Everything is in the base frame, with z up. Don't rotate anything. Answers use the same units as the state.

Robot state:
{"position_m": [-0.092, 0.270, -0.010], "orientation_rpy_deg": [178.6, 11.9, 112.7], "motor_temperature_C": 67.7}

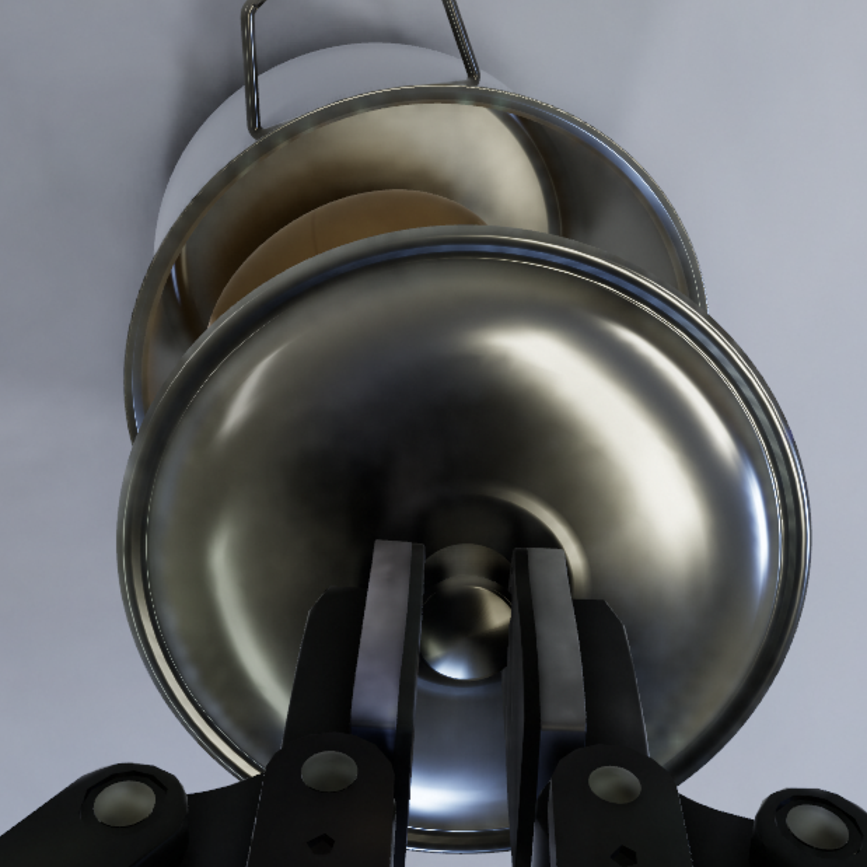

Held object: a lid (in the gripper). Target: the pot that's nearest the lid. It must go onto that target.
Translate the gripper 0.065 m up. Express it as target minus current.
[0.000, 0.000, 0.065]
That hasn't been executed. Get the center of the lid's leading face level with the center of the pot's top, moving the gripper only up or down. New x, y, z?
[-0.092, 0.270, -0.041]
